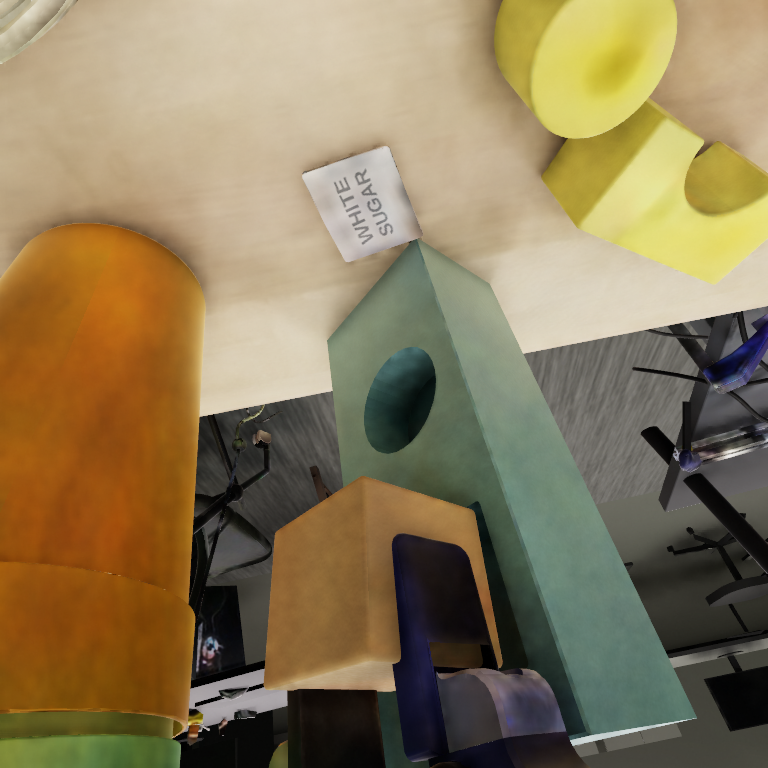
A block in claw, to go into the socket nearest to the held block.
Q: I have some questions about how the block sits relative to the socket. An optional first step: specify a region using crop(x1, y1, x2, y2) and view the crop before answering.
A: crop(250, 328, 690, 768)
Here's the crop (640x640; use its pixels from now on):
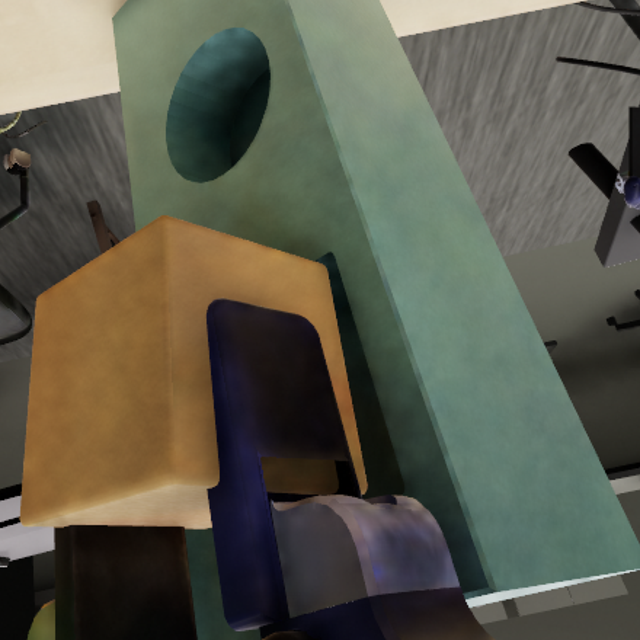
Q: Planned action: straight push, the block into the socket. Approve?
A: Not yet. Swing the block's rear end 3° down in the image, pivoting on its leading end. Twist it 5° counterclockwise, as seen from its rear end. Then slide it straight in.
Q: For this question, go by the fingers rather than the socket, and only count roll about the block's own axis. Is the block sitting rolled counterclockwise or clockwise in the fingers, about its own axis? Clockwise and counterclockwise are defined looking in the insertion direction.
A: clockwise
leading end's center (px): [267, 396]
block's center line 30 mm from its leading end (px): [126, 374]
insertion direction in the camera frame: [0.78, 0.31, 0.54]
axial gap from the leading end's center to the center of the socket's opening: 3 mm
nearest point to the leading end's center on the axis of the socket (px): [267, 401]
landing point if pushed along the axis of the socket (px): [279, 397]
